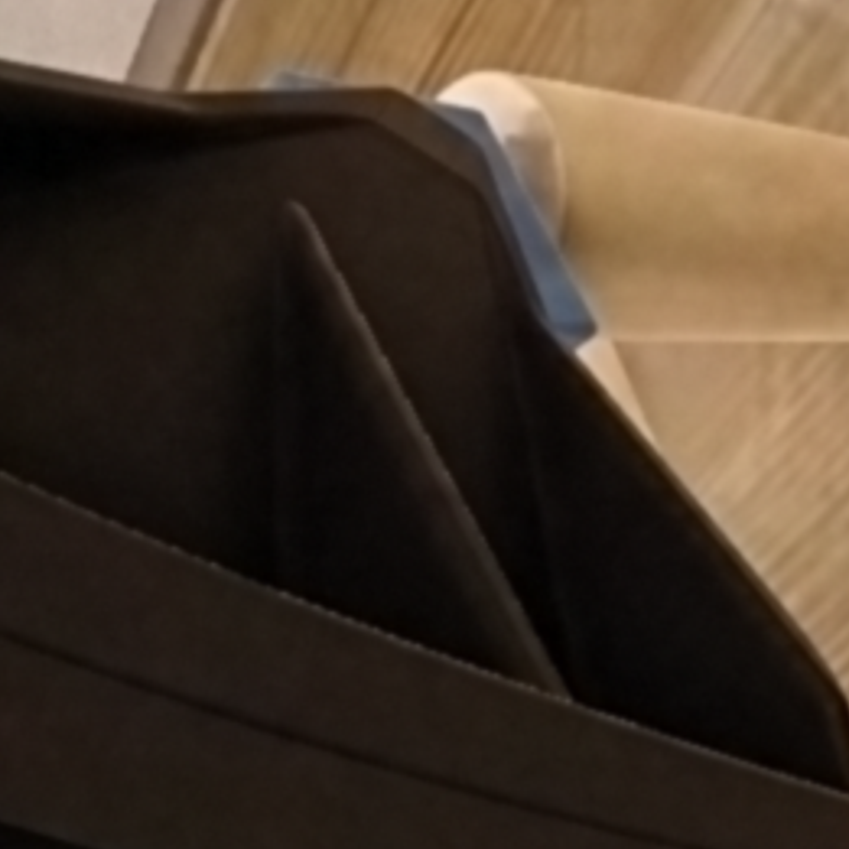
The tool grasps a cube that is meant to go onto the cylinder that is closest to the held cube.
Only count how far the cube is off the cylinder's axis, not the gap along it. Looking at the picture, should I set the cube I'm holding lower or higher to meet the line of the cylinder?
higher
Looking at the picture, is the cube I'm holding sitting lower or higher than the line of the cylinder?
lower
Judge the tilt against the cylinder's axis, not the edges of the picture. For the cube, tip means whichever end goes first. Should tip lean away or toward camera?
toward
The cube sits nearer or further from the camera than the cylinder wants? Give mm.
Nearer, 5.6 mm.
